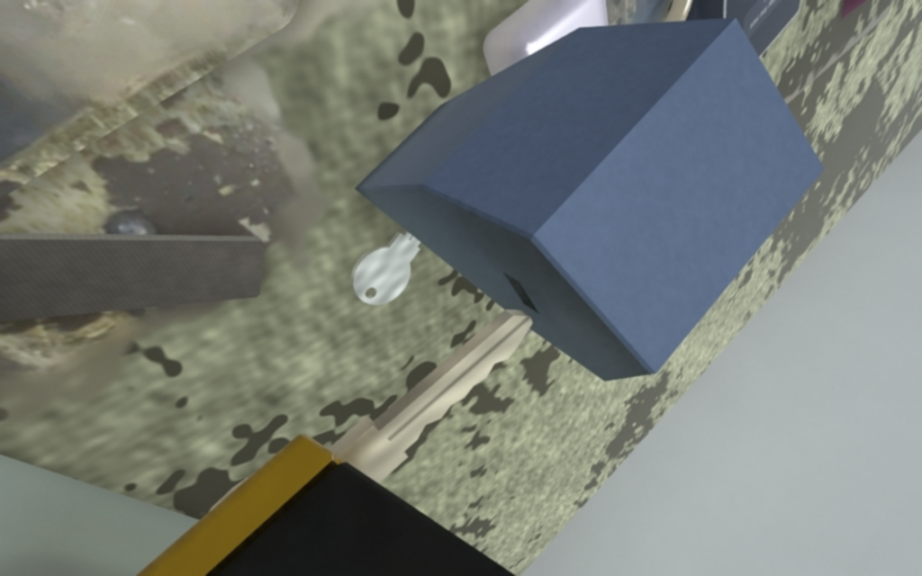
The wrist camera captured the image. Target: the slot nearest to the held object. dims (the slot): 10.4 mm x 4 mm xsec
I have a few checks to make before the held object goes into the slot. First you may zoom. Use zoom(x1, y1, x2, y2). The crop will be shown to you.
zoom(330, 200, 610, 480)
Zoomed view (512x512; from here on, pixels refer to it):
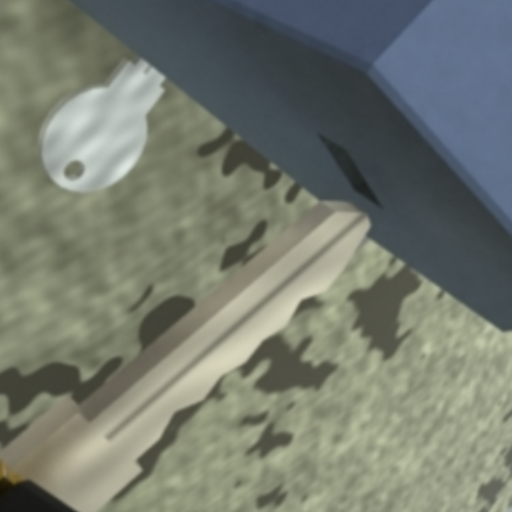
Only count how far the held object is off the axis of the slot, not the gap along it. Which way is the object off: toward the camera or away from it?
Toward the camera, 5.5 mm.
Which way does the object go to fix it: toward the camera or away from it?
Away from the camera, 5.5 mm.
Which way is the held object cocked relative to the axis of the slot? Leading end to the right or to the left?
Right
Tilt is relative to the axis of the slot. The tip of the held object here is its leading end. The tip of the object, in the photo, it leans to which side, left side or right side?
right
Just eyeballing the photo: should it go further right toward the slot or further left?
It should go further left.
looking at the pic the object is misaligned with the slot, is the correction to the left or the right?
to the left
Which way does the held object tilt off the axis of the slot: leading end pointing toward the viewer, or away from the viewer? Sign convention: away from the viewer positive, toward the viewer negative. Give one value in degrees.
6.9
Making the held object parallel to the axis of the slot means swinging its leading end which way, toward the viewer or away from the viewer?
Toward
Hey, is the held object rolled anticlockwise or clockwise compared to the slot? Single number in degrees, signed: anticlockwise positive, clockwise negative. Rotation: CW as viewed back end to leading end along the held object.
0.1
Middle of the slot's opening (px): (351, 172)
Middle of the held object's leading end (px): (360, 211)
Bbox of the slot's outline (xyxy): [320, 136, 380, 205]
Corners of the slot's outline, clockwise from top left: (320, 136), (346, 152), (380, 205), (354, 189)
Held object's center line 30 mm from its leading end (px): (115, 425)
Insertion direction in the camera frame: [0.68, -0.72, 0.12]
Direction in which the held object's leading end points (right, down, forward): [0.76, -0.62, 0.22]
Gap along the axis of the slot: 3.5 mm
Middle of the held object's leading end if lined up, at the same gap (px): (328, 196)
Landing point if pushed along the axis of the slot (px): (384, 184)
